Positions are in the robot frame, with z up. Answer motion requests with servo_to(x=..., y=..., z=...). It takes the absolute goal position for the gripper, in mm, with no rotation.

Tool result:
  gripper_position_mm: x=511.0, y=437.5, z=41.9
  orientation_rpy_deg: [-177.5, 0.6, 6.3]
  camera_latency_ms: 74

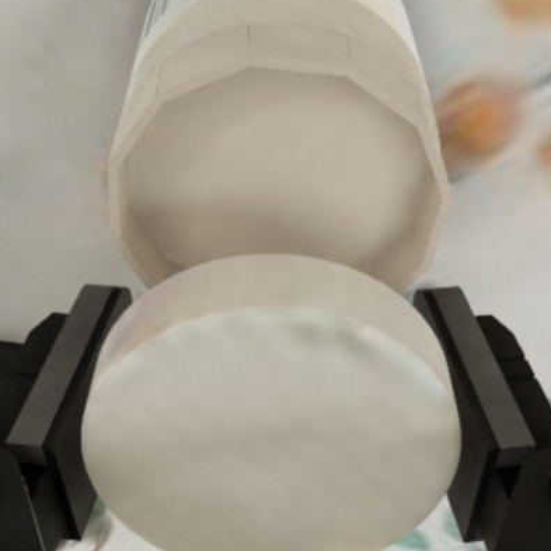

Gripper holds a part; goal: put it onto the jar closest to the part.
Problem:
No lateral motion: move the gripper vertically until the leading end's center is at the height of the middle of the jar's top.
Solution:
servo_to(x=511.0, y=437.5, z=31.1)
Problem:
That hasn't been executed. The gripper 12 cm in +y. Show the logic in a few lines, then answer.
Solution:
Now at x=511.0, y=437.5, z=41.9
Move by x=0.0, y=120.0, z=0.0
x: 511.0 + 0.0 = 511.0
y: 437.5 + 120.0 = 557.5
z: 41.9 + 0.0 = 41.9
Answer: servo_to(x=511.0, y=557.5, z=41.9)
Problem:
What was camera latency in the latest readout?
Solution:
74 ms
